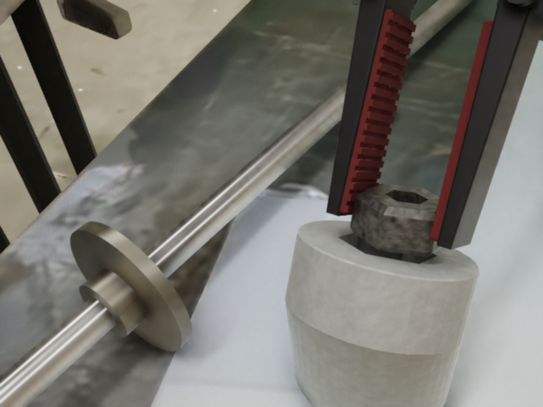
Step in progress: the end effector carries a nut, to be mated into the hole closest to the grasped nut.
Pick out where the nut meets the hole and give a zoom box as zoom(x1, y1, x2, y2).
zoom(280, 140, 510, 370)
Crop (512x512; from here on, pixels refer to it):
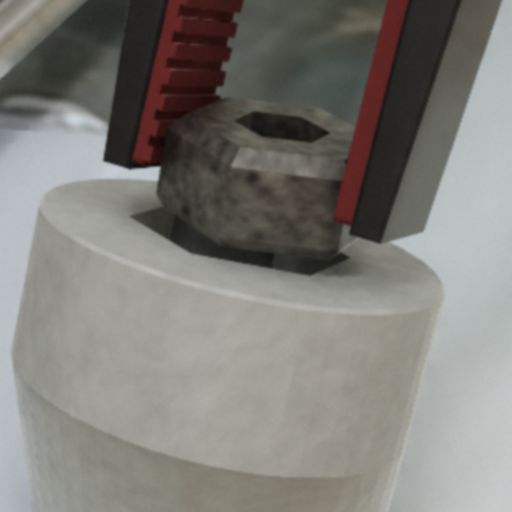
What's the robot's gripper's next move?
Tilt the nut's back end 2° to the right and 7° away from the viewer, pivoting on its leading end. Shift the nut 3 mm to the left and 1 mm away from the viewer. Then guide it straight in.
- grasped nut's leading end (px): x=265, y=219
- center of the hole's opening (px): x=239, y=236
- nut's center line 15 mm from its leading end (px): x=281, y=129
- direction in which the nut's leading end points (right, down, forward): [-0.11, 0.94, 0.32]
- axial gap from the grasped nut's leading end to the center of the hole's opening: 4 mm
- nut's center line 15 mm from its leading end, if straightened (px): x=286, y=127
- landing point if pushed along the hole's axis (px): x=259, y=243
